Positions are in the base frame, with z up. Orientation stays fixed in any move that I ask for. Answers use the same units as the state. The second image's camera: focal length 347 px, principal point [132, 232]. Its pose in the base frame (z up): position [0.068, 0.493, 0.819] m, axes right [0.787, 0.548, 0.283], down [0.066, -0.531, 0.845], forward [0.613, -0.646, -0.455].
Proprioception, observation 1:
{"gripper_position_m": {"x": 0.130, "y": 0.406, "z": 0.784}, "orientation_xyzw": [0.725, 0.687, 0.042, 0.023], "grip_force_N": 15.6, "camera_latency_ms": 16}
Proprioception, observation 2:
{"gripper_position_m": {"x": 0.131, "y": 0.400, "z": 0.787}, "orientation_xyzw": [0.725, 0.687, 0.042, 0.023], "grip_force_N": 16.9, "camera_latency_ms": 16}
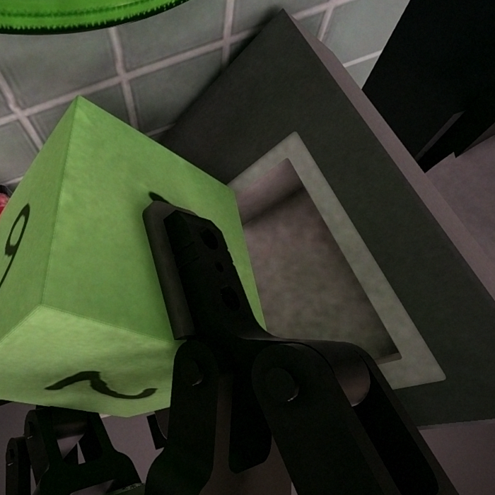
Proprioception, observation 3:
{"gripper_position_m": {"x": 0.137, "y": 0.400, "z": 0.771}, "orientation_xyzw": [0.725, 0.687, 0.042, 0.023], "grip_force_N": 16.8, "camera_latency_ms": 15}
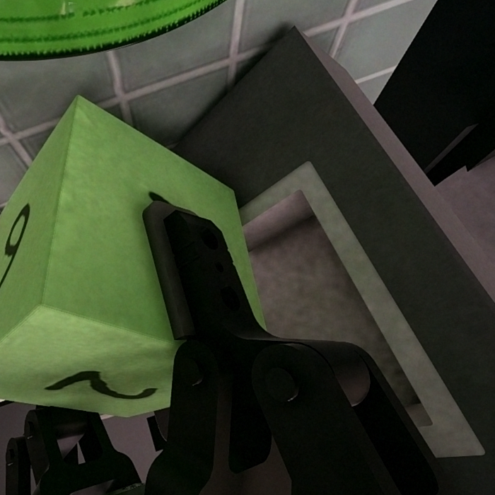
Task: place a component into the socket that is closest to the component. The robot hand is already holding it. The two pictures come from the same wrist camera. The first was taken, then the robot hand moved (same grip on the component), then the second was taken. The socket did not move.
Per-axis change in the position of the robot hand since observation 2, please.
{"x": 0.006, "y": 0.000, "z": -0.016}
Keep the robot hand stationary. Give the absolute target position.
{"x": 0.137, "y": 0.400, "z": 0.771}
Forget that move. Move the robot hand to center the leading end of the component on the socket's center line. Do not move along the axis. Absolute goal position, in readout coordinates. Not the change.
{"x": 0.137, "y": 0.418, "z": 0.788}
